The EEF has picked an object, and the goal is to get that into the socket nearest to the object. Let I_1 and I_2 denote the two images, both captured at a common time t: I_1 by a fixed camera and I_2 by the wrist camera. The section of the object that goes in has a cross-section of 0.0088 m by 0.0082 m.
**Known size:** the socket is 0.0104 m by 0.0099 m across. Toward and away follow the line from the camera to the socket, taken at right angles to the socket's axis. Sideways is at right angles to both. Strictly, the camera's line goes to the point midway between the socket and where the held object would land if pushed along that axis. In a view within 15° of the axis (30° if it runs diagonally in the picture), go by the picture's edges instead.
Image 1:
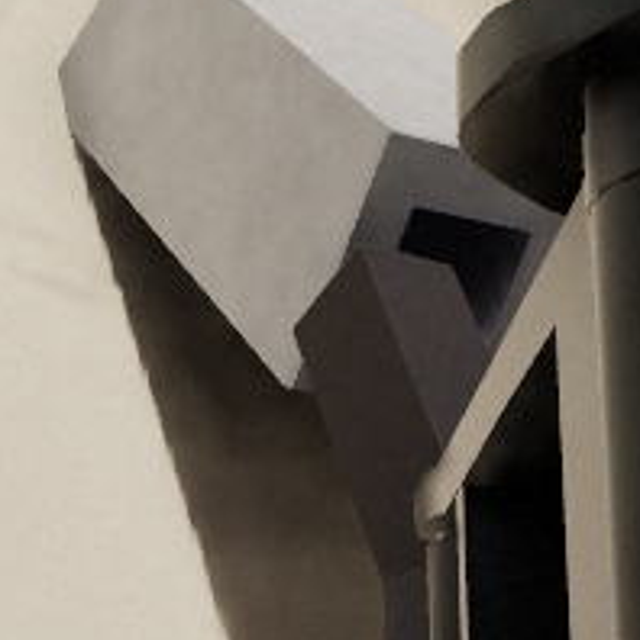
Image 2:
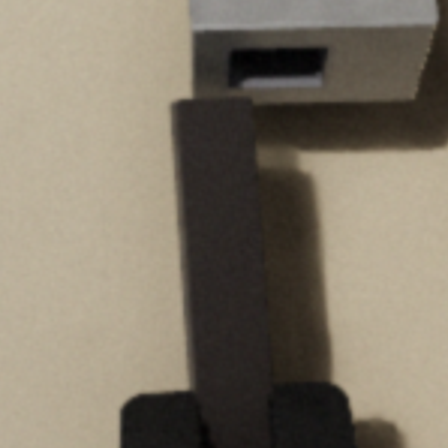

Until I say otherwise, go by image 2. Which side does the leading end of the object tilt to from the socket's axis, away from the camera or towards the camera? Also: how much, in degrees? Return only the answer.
Towards, 21°

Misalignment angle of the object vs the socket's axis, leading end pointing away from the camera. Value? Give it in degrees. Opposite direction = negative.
-21

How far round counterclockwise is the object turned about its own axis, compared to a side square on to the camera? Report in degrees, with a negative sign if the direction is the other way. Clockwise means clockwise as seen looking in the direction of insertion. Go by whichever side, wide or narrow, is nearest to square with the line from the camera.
-6

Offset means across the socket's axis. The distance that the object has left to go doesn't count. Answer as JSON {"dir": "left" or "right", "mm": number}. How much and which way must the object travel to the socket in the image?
{"dir": "right", "mm": 7.0}

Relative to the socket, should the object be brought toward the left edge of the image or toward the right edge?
It should be brought toward the right edge.
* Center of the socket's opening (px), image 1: [448, 284]
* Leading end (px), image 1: [372, 295]
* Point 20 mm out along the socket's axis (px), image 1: [577, 406]
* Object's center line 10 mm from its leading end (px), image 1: [412, 401]
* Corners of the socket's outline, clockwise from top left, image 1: [413, 206], [532, 232], [482, 358], [362, 338]
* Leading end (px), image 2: [210, 98]
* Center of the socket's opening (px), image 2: [277, 68]
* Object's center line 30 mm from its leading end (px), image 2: [226, 399]
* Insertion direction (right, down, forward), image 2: [-0.01, -0.88, 0.48]
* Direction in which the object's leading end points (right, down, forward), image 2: [-0.05, -0.99, 0.13]
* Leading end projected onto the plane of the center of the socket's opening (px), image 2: [209, 73]
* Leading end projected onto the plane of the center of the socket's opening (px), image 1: [356, 279]
